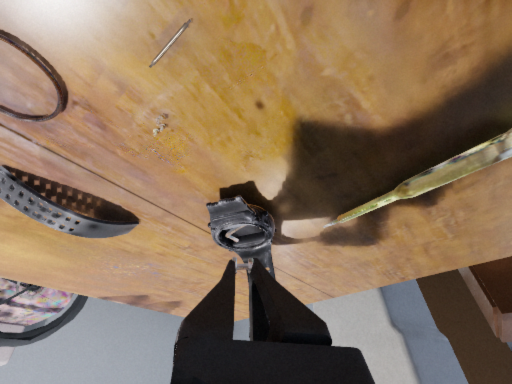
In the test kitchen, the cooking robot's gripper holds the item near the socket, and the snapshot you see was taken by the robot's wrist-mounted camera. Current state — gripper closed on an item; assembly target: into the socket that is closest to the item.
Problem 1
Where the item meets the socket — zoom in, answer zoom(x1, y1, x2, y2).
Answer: zoom(190, 190, 300, 300)
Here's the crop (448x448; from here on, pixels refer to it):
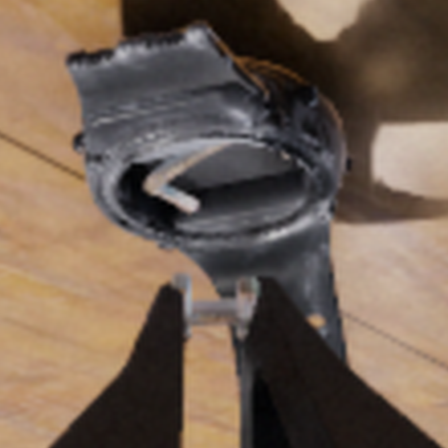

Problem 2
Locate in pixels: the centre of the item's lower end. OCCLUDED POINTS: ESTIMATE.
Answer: [214, 298]

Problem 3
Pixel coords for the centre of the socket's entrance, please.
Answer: [215, 193]

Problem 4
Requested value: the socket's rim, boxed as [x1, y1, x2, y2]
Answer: [116, 141, 314, 238]

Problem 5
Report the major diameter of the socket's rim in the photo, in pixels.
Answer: 198 px

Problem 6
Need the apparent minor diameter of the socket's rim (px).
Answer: 98 px

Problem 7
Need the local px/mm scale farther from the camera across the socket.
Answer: 2.7

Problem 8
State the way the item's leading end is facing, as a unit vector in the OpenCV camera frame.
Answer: [-0.03, -0.58, 0.81]

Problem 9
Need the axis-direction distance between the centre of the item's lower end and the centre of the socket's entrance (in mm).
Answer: 21 mm

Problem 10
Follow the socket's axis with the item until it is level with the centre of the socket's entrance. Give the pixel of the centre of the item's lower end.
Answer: [214, 188]

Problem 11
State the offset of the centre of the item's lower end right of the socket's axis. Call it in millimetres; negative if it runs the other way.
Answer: 0

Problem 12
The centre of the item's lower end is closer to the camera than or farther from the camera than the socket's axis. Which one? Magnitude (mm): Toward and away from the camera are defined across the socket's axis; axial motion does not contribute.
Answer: Closer, 2 mm

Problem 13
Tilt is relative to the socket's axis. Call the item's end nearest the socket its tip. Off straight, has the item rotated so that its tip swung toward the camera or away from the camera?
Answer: Away from the camera

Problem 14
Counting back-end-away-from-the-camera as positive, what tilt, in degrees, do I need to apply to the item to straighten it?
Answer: 15 degrees
